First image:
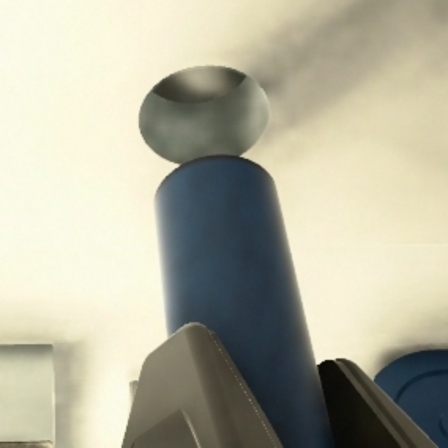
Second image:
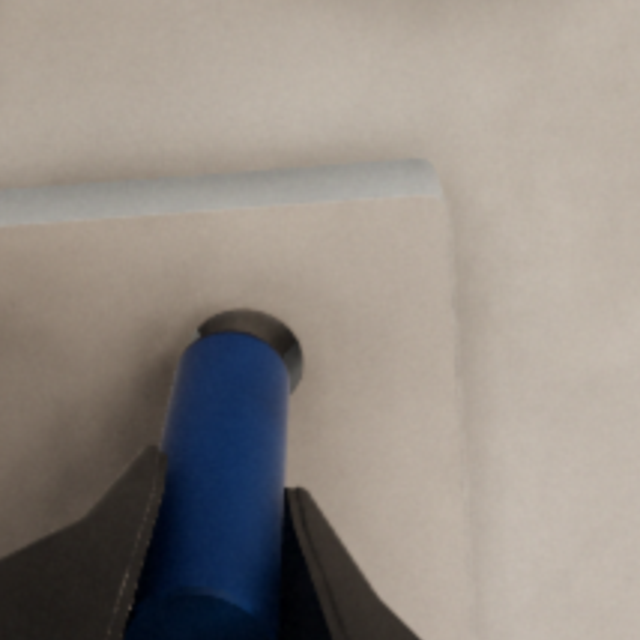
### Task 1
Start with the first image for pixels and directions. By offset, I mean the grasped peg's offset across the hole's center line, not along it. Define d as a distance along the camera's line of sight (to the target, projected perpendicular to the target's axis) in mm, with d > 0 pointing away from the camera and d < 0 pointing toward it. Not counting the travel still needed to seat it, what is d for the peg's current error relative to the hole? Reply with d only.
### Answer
4.1
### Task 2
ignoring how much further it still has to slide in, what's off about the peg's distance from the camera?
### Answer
it's too far
